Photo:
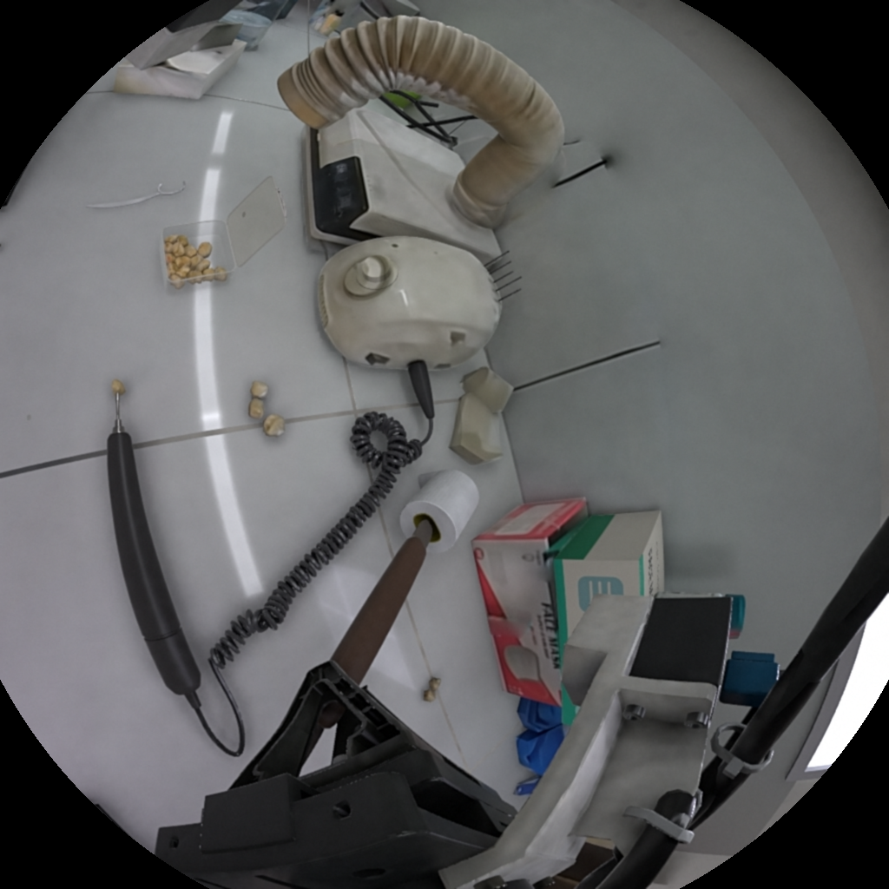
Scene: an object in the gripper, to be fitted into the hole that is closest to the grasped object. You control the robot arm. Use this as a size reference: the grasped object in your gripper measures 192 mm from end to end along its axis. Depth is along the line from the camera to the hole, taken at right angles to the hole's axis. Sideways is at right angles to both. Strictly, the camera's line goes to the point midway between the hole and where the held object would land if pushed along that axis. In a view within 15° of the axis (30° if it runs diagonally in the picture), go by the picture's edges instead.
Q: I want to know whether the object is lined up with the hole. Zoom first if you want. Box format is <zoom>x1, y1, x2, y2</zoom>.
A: <zoom>380, 470, 480, 570</zoom>
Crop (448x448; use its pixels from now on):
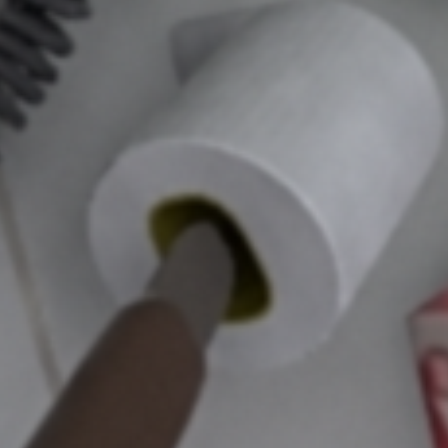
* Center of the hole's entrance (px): (210, 260)
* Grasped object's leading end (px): (219, 242)
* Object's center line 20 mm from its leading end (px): (176, 320)
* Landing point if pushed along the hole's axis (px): (225, 235)
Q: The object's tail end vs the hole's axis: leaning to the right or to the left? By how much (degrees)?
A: 5° right
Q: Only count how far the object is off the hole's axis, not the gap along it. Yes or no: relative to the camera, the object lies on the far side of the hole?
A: No
